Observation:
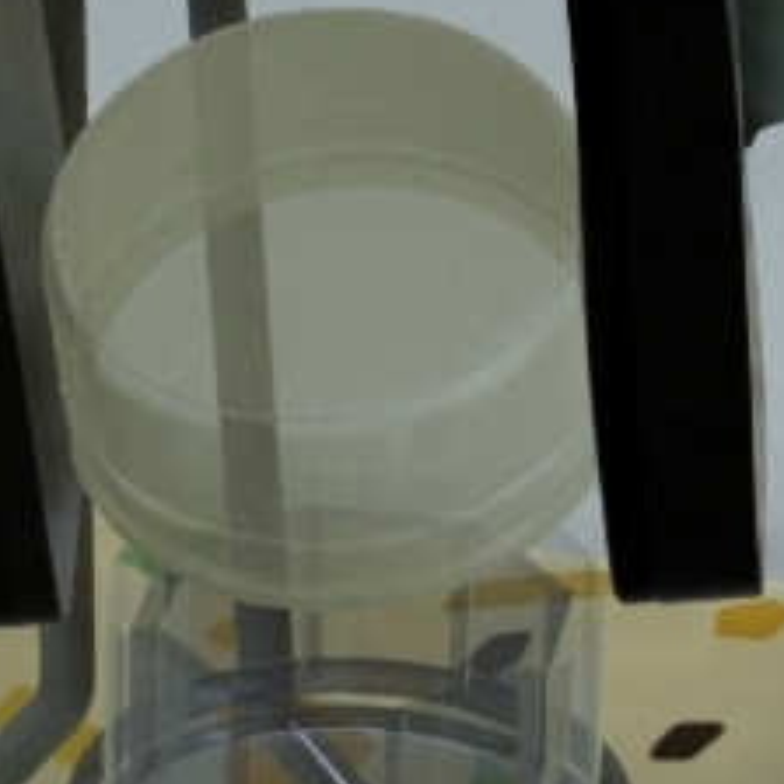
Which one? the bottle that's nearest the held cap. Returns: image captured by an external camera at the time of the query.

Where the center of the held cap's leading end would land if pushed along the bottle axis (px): [342, 608]
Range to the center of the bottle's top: 35.4 cm
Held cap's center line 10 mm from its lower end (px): [326, 252]
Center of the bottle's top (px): [355, 610]
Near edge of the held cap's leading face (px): [356, 612]
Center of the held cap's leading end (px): [347, 383]
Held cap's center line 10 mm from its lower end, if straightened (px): [351, 197]
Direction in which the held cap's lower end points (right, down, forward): [0.09, 0.63, 0.77]
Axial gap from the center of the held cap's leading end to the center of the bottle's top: 12.4 mm
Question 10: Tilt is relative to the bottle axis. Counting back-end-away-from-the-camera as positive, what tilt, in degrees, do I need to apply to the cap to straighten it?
24.1 degrees
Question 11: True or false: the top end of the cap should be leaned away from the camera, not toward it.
True
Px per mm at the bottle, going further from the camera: 10.0
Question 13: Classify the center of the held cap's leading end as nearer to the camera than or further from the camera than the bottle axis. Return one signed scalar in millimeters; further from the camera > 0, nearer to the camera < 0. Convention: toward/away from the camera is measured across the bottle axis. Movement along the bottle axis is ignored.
0.2
